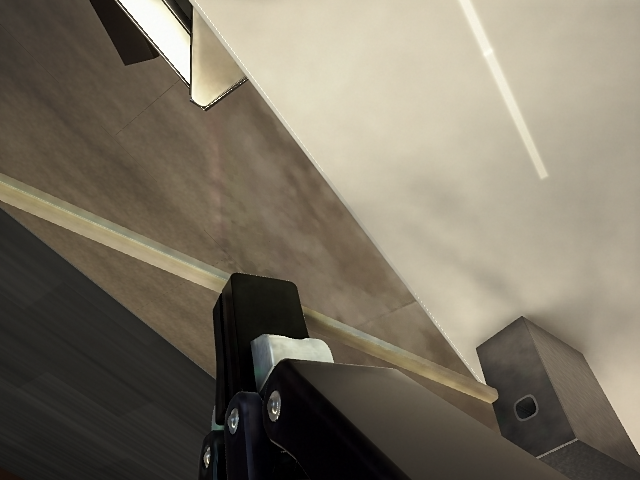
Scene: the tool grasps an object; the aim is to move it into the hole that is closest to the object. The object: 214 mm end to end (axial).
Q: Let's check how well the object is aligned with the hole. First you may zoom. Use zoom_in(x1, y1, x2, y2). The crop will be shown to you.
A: zoom_in(410, 340, 550, 480)
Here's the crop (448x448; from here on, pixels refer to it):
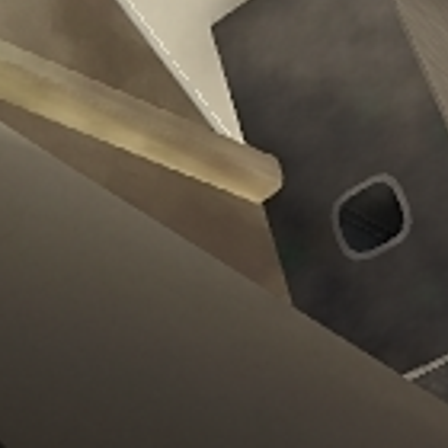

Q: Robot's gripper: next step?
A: Tilt the object's back end 4° toward the top of the picture and 3° nearer to the camera, pivoting on its leading end. Move the object 1.9 mm toward the top of the picture. Then slide it straight in.

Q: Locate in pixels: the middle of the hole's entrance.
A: (370, 217)

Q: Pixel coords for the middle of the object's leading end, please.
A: (264, 179)

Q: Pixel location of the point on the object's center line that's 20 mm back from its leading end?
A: (122, 118)

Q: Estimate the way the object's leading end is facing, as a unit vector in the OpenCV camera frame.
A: [0.88, 0.42, 0.23]

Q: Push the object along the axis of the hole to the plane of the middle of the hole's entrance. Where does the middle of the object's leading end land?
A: (365, 234)

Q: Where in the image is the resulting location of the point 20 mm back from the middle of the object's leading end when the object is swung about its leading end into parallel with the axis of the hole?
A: (132, 108)

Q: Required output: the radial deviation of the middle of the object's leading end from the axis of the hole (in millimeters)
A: 2.0
